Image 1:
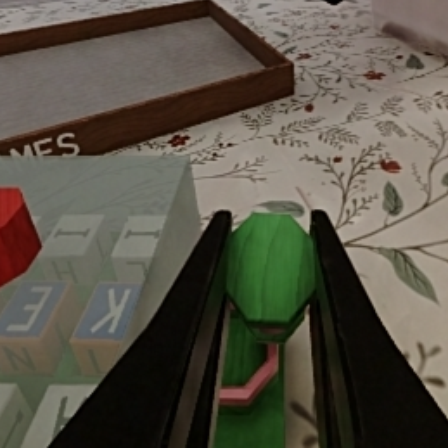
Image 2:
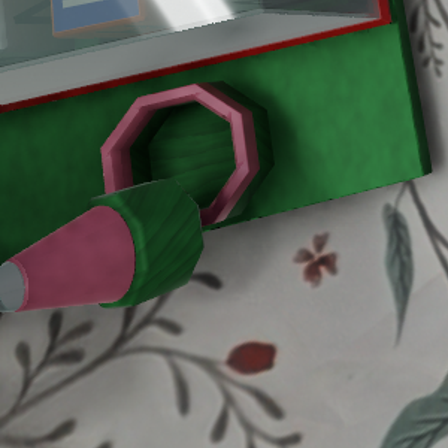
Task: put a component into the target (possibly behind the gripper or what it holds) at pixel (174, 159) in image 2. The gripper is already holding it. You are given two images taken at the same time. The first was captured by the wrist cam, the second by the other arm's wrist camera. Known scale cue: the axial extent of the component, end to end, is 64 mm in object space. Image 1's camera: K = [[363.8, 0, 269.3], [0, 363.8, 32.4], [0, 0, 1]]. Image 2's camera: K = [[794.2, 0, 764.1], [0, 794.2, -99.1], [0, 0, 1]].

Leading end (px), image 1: (272, 303)
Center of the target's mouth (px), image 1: (232, 339)
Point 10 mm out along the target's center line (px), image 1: (230, 322)
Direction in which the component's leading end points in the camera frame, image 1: [0.02, 0.69, 0.73]
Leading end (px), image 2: (170, 231)
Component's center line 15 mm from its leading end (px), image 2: (88, 259)
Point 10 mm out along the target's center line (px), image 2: (141, 166)
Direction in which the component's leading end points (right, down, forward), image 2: [0.37, 0.02, 0.93]
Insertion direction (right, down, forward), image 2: [-0.03, 0.16, 0.99]
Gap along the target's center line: 11.4 mm
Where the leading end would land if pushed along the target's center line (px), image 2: (206, 218)
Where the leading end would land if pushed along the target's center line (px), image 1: (273, 323)

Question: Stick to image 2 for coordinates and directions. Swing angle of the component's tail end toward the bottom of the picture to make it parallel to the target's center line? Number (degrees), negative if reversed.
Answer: -1

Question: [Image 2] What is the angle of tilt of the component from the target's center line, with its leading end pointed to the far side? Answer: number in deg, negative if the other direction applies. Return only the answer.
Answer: -25

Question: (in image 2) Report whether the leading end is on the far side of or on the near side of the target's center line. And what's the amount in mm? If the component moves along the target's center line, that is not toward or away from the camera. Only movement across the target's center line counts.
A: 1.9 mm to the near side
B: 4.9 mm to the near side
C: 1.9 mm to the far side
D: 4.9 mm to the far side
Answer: B

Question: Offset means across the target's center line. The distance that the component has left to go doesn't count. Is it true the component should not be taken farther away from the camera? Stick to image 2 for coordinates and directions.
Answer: No

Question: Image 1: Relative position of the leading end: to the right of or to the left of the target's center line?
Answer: Right

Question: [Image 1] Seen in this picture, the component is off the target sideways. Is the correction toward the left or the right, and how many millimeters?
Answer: Toward the left, 15.3 mm

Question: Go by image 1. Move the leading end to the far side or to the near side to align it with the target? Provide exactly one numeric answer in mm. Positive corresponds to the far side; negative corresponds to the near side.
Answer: -2.6

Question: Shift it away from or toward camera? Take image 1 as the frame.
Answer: Toward
